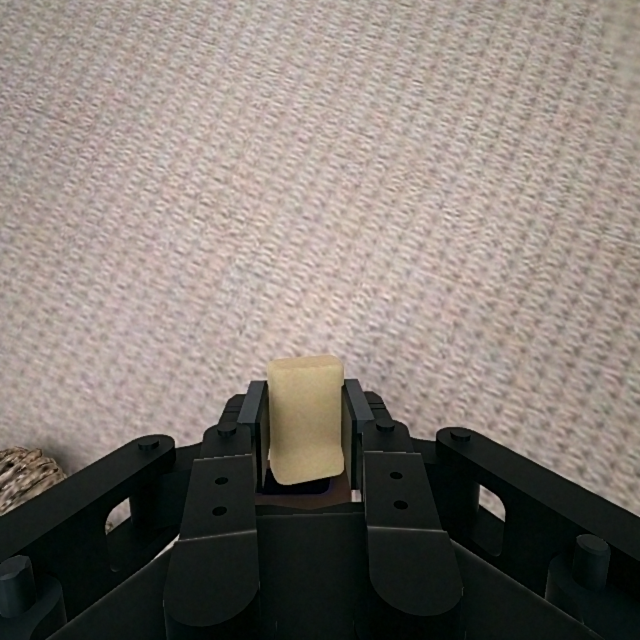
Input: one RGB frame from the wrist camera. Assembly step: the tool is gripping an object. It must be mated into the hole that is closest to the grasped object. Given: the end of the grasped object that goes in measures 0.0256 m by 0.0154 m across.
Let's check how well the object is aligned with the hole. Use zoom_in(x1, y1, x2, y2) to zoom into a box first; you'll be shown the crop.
zoom_in(200, 340, 450, 590)
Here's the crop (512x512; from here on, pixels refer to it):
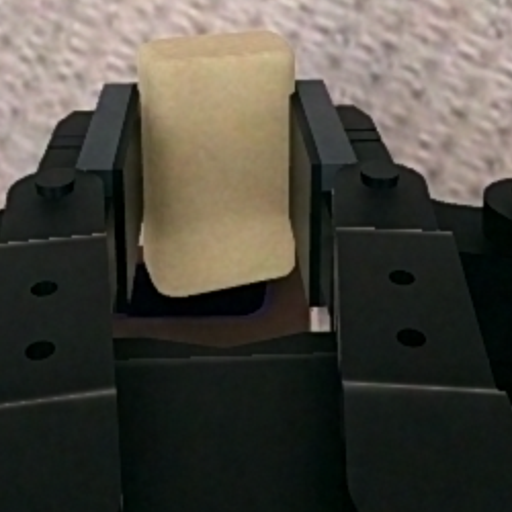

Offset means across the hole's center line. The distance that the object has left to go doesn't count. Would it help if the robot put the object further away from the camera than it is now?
Yes

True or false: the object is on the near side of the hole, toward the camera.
True

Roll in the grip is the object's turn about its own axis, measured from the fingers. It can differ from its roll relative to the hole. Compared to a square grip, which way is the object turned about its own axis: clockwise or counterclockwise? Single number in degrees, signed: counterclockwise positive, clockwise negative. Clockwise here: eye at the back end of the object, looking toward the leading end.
15

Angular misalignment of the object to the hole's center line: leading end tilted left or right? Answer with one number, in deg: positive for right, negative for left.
-3

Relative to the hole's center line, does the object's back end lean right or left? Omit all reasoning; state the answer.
Right

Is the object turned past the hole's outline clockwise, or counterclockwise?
counterclockwise

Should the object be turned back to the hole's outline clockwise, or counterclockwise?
clockwise

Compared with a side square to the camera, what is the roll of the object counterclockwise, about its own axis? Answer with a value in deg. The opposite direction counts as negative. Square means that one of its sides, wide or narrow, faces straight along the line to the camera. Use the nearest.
16

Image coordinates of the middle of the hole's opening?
[190, 288]

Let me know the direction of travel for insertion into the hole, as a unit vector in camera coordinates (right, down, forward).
[0.06, 0.98, 0.20]

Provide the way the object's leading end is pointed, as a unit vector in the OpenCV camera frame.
[0.00, 0.98, 0.22]

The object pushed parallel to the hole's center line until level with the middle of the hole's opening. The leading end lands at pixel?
[221, 299]
